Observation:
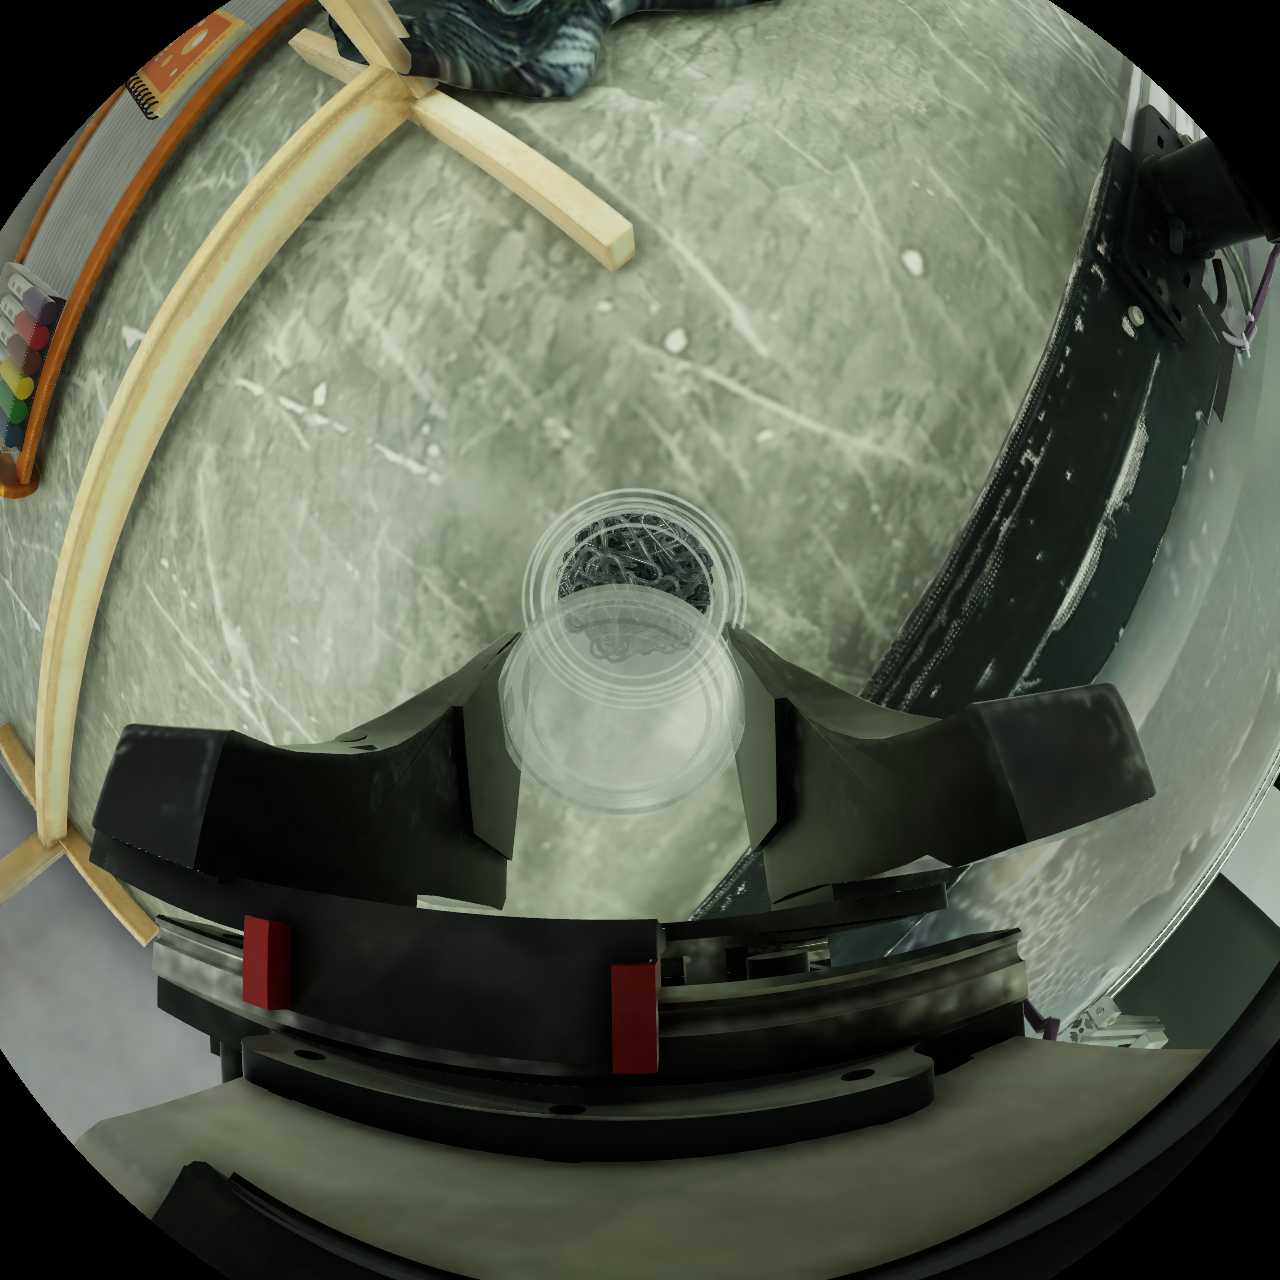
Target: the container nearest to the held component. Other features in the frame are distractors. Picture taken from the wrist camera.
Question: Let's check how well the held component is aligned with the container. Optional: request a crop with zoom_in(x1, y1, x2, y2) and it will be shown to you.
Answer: zoom_in(400, 410, 980, 990)
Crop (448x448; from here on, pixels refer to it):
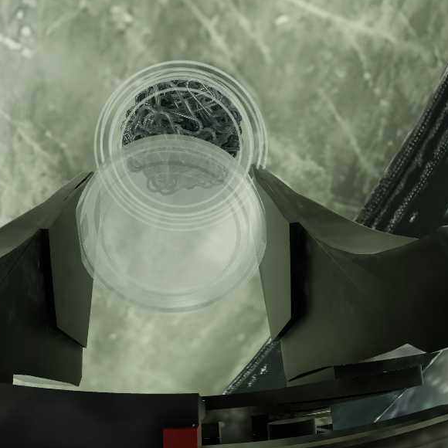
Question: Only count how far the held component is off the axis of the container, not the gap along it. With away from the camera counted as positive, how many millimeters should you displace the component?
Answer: -22 mm
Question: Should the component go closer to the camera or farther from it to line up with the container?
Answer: Closer
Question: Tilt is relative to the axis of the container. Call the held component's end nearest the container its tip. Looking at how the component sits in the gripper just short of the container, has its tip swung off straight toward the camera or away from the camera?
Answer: Its tip has swung 3.1° toward the camera.
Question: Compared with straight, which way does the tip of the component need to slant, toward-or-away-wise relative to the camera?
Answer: Away from the camera
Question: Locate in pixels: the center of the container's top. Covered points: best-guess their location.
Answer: (180, 150)
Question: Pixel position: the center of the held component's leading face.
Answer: (171, 222)
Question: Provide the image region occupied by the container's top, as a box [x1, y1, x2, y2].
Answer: [109, 77, 252, 217]
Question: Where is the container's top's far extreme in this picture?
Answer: (171, 217)
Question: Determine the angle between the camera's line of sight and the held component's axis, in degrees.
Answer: 25.5 degrees
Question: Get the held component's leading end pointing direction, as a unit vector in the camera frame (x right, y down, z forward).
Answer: [0.00, -0.33, 0.94]
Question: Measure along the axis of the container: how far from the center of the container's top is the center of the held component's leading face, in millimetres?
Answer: Hard to tell from nearly end-on: roughly 1 to 16 mm. A side view would settle it.
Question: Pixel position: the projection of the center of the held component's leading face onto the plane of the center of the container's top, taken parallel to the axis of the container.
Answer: (172, 210)
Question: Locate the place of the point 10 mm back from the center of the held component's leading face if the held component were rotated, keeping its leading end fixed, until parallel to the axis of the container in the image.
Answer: (169, 234)
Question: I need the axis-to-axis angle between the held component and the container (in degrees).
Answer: 3.2 degrees
